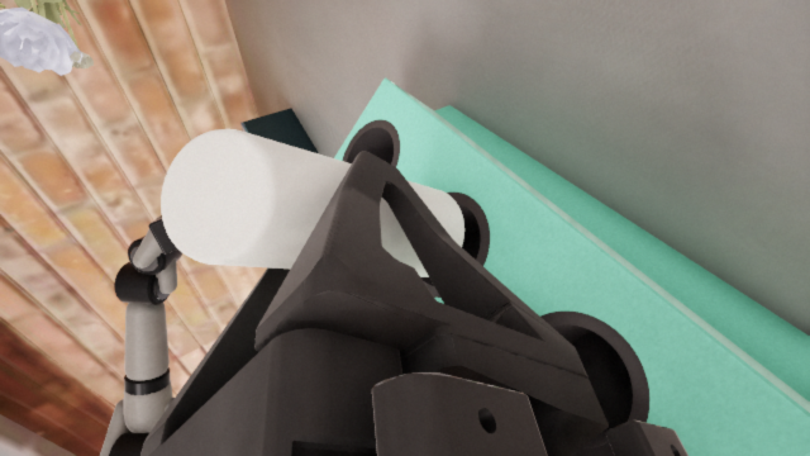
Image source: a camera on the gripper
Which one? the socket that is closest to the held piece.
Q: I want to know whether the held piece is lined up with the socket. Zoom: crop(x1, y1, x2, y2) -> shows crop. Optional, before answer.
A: crop(120, 0, 560, 440)
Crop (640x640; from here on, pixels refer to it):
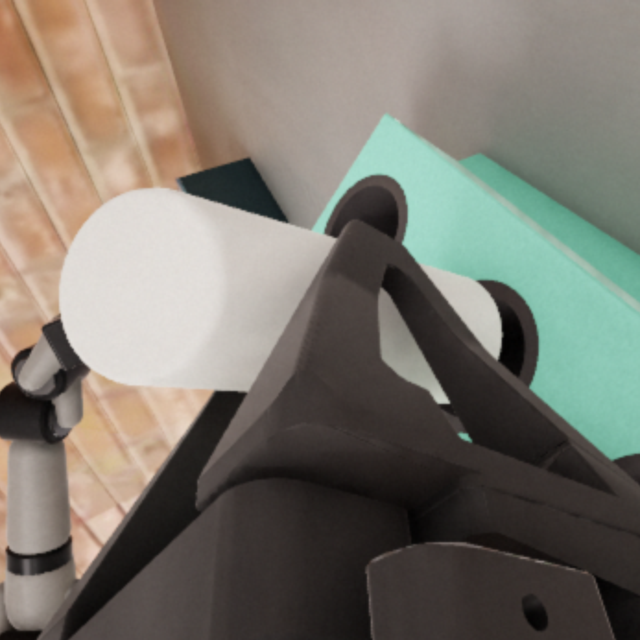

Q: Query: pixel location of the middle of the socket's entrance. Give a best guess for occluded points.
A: x=470, y=354

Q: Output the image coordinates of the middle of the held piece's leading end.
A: x=451, y=339

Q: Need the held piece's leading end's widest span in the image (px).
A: 127

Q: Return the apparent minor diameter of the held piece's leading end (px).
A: 97

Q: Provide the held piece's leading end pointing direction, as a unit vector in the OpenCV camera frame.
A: [0.68, 0.12, 0.72]

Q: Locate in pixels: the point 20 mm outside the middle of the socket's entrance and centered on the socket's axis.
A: x=423, y=339

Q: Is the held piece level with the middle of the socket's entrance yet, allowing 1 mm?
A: No

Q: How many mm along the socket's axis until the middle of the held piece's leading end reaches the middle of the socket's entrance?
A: 9.0 mm

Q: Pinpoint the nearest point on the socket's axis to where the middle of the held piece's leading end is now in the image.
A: x=450, y=348

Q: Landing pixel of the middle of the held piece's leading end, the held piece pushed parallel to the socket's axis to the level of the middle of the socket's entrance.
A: x=471, y=346

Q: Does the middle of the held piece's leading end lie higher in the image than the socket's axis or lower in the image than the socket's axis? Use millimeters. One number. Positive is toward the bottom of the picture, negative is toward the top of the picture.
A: -2.3

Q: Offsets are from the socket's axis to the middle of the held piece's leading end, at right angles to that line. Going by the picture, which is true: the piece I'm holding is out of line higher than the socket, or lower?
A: higher

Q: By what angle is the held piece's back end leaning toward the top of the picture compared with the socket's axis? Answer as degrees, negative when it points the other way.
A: -6

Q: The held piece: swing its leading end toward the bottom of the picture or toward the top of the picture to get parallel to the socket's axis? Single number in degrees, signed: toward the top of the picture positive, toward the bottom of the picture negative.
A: -6

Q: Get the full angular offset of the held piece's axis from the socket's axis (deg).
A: 6
